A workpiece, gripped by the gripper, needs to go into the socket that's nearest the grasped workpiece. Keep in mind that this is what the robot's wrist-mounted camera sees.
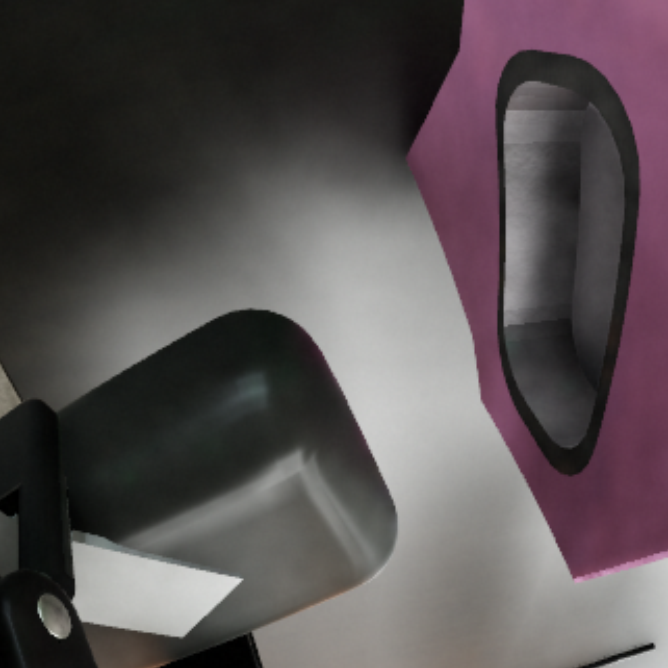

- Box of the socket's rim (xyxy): [503, 81, 624, 447]
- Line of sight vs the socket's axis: 62°
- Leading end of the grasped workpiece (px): (361, 430)

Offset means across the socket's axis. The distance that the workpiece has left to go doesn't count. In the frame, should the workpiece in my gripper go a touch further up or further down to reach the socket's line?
up

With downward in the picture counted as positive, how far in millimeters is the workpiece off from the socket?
+21.1 mm

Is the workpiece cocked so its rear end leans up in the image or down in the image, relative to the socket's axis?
Down

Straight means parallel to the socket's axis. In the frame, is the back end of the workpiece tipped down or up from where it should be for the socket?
down
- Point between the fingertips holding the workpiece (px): (105, 507)

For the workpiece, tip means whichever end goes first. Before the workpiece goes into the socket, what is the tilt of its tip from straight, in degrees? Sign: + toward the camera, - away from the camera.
+4°

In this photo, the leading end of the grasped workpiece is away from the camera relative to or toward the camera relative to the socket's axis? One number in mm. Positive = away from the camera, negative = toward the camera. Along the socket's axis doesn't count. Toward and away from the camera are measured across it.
13.1
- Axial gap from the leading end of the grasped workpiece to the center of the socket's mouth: 33.5 mm
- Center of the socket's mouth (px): (551, 270)
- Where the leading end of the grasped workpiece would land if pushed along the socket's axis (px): (539, 400)
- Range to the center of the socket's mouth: 9.4 cm
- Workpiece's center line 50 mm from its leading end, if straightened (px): (83, 478)

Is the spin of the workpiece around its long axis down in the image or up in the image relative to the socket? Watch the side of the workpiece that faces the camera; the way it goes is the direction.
Down
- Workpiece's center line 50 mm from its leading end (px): (117, 549)
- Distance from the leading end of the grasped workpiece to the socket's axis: 24.8 mm
